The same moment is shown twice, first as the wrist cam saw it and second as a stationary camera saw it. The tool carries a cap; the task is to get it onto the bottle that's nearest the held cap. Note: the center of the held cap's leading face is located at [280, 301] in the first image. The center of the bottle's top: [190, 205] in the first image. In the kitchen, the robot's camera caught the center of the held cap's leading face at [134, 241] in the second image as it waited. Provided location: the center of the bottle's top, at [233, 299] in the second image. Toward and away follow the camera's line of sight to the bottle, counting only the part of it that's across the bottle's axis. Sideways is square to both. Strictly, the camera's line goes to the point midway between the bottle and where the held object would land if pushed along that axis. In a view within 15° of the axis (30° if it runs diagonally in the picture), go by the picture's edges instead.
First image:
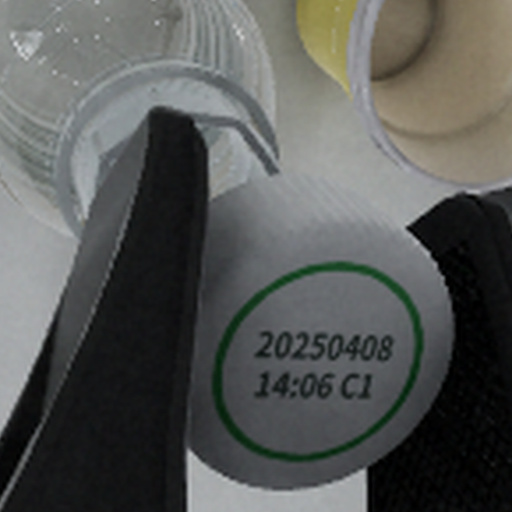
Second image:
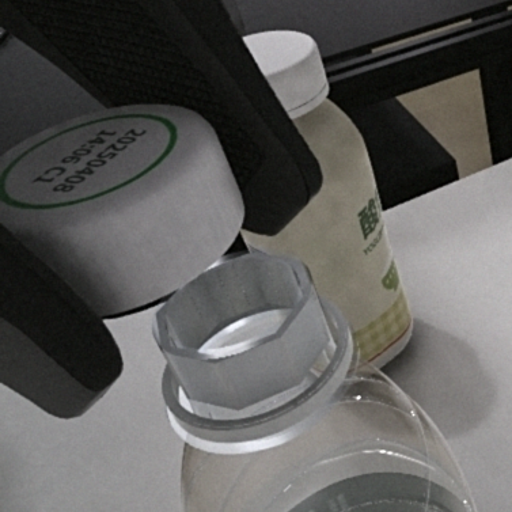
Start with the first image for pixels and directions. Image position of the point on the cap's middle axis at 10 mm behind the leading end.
[308, 344]

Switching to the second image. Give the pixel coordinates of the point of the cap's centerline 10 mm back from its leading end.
[103, 183]

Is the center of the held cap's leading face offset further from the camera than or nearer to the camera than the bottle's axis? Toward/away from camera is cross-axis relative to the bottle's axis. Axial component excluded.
Nearer

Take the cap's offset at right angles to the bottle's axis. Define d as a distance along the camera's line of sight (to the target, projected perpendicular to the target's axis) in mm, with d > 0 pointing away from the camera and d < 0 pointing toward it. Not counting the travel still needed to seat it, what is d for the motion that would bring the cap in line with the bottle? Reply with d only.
1

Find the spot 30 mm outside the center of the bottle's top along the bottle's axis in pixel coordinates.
[162, 142]

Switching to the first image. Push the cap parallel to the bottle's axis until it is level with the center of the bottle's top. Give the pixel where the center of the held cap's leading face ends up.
[241, 243]

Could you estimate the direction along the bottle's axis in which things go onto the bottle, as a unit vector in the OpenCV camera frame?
[-0.34, -0.29, 0.89]

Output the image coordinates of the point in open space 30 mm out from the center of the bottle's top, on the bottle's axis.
[251, 310]

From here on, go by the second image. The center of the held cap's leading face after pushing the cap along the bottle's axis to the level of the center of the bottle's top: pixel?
[179, 329]

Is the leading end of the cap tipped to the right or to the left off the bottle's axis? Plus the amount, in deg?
0°
